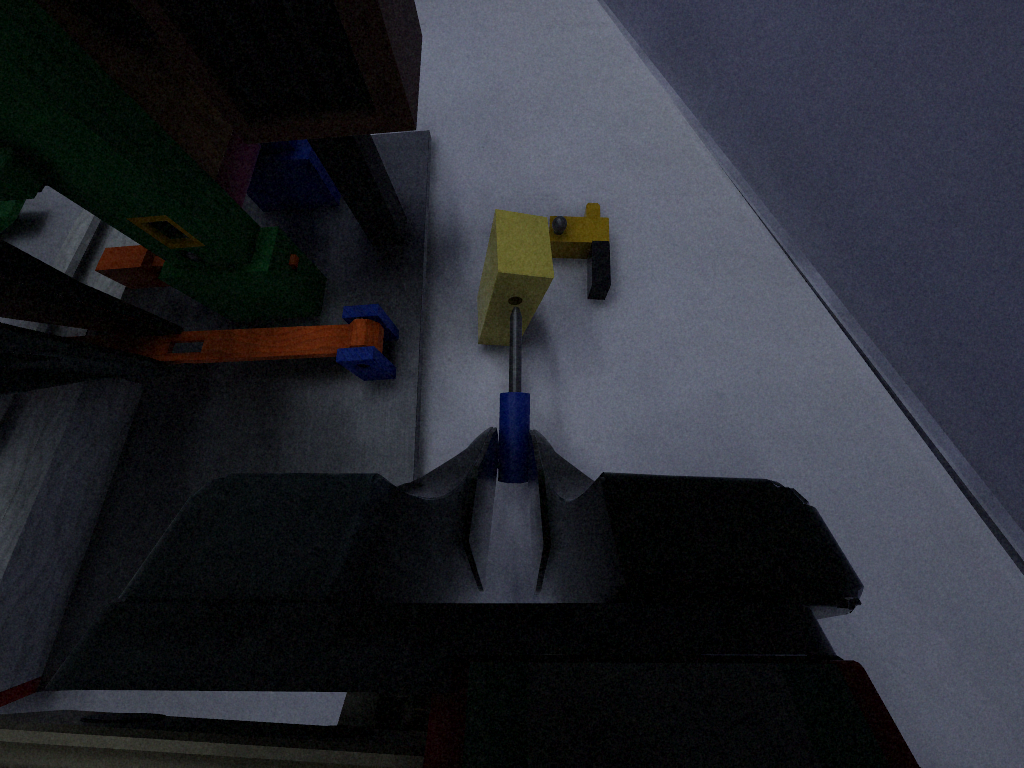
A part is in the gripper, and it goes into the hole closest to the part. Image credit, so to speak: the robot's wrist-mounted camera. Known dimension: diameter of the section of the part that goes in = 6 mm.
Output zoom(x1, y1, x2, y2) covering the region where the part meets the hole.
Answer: zoom(470, 280, 570, 380)
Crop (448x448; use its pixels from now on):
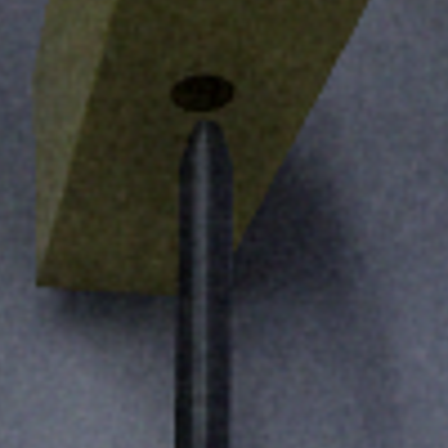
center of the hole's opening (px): (202, 93)
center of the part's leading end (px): (206, 123)
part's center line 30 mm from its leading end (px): (203, 388)
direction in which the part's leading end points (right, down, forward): [0.01, -0.99, 0.16]
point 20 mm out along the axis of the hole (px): (212, 253)
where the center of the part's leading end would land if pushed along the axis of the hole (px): (204, 94)
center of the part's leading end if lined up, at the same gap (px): (204, 123)
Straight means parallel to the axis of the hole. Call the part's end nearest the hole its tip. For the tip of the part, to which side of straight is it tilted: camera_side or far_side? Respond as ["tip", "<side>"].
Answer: ["tip", "camera_side"]
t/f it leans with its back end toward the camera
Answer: false
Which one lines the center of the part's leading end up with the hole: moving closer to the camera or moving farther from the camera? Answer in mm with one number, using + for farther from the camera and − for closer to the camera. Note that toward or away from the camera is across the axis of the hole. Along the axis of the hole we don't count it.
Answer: -0.1
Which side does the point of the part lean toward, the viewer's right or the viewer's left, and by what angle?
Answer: The viewer's right, 4°
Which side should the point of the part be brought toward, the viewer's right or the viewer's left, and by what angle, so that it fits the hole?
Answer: The viewer's left, 4°
